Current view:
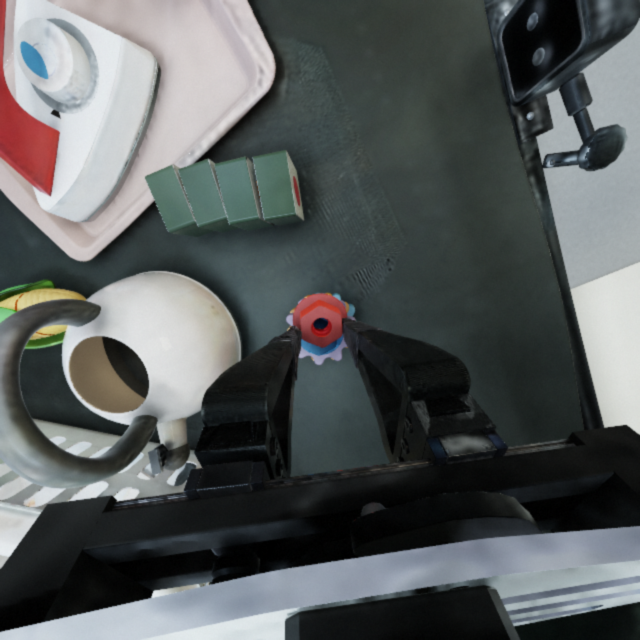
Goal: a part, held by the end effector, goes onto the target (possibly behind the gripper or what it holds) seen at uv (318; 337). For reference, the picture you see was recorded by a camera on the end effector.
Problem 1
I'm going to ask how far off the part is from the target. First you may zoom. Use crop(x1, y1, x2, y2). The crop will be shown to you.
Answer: crop(250, 240, 380, 370)
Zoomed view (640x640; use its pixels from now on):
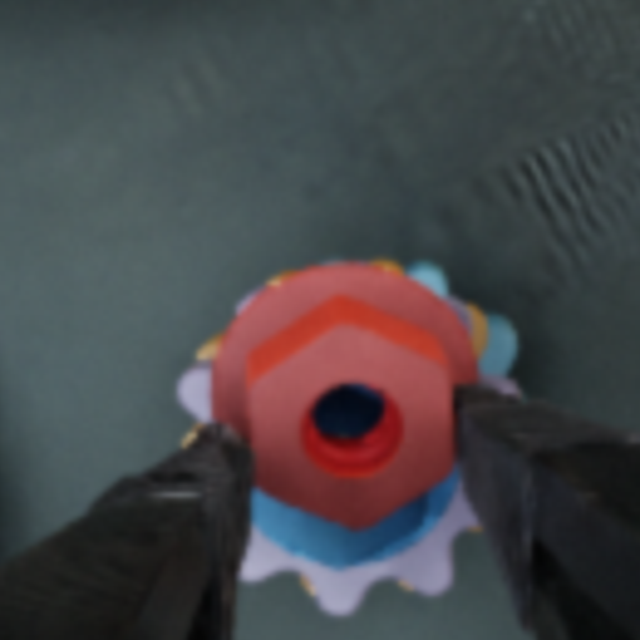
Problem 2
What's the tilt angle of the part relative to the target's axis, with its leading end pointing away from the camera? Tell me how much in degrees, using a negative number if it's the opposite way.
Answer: -6
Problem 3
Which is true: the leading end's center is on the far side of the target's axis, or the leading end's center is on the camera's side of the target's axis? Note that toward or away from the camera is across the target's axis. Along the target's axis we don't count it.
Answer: Camera's side
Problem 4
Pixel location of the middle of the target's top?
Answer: [335, 478]
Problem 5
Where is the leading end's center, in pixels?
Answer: [345, 390]
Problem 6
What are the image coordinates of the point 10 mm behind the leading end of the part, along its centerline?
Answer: [351, 421]
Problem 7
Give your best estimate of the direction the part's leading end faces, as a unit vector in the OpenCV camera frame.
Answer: [-0.07, -0.38, 0.92]
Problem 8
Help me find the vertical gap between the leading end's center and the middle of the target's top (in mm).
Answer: 5.7
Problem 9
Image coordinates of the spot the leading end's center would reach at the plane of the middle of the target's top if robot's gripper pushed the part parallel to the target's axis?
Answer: [348, 380]
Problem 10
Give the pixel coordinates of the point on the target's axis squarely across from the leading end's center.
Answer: [332, 491]
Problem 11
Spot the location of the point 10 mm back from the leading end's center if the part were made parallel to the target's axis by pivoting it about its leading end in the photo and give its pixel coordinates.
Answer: [338, 410]
